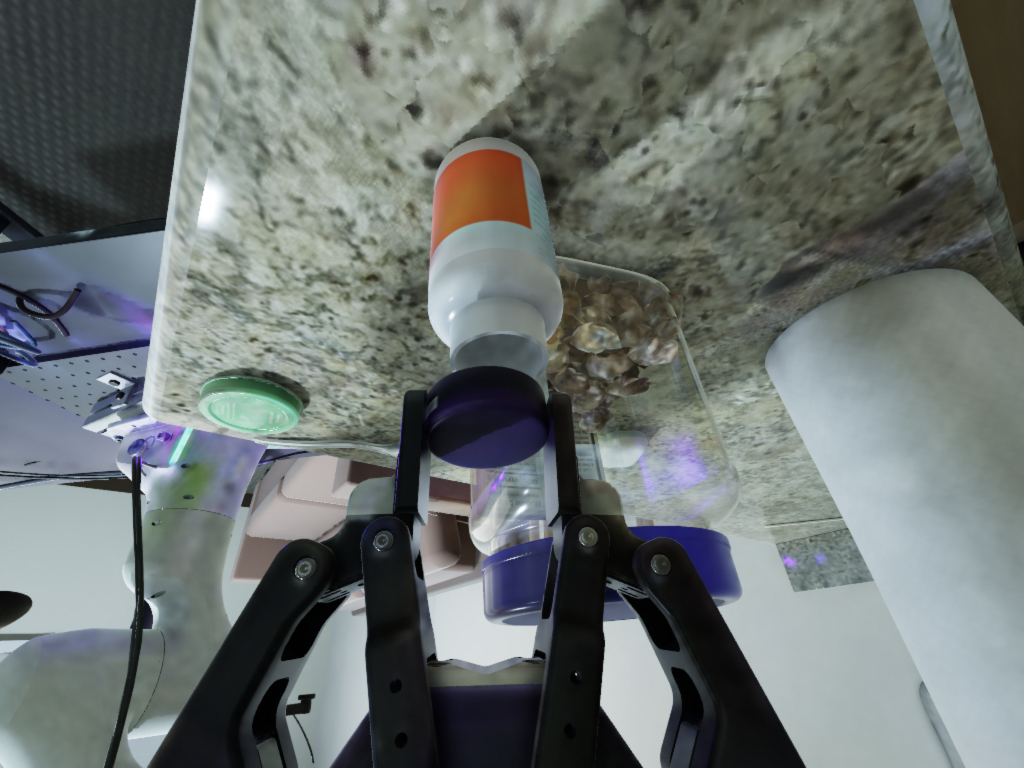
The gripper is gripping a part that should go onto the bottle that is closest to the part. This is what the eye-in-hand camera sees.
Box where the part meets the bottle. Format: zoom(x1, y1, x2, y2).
zoom(380, 280, 600, 500)
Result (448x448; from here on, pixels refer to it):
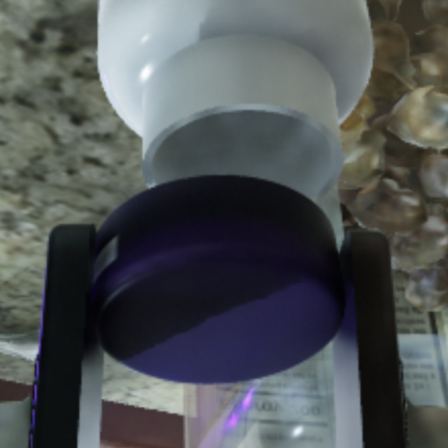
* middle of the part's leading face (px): (215, 251)
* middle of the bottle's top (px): (243, 169)
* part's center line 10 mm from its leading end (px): (218, 302)
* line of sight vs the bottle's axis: 54°
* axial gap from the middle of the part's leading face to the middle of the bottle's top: 13 mm
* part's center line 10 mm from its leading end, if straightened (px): (217, 305)
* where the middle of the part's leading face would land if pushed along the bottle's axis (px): (213, 188)
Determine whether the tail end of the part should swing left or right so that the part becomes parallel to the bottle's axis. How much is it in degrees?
left, 1°
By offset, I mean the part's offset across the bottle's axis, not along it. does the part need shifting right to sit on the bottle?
yes
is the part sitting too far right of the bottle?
no
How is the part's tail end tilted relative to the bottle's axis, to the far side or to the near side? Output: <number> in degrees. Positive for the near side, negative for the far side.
5
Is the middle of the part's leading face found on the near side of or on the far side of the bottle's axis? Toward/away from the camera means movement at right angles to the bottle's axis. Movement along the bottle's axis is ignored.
far side
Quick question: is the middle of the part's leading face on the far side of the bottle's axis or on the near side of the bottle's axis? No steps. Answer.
far side
